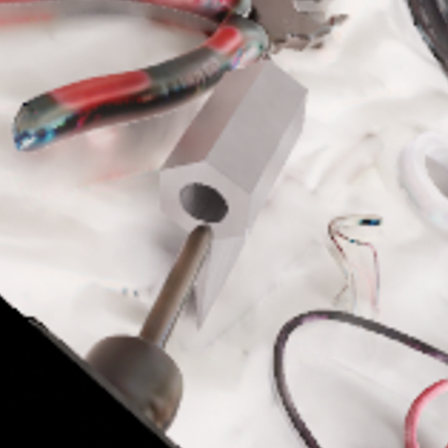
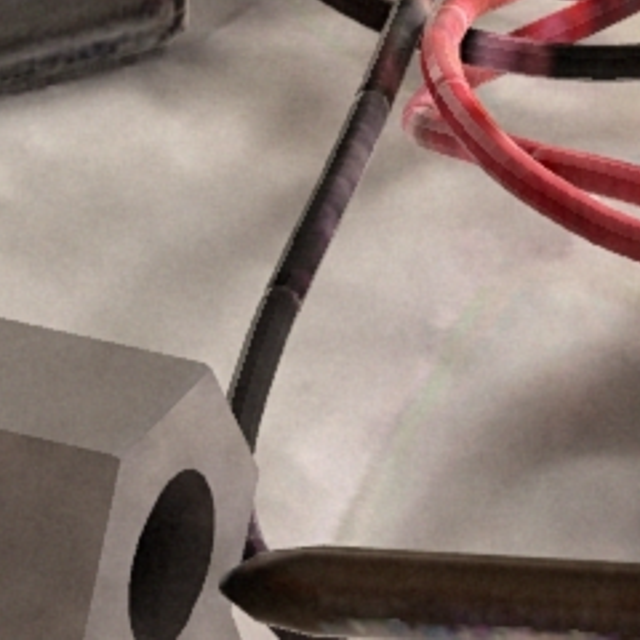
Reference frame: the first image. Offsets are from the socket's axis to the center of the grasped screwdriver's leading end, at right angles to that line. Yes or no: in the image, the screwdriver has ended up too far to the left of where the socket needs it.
No

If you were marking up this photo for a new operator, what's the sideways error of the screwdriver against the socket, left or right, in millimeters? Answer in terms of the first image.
Right, 3.6 mm

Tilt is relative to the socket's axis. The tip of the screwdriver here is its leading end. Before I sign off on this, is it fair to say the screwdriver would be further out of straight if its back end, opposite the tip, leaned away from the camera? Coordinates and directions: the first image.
No

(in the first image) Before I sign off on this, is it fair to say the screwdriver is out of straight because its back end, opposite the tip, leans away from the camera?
No

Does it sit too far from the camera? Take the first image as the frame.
Yes.
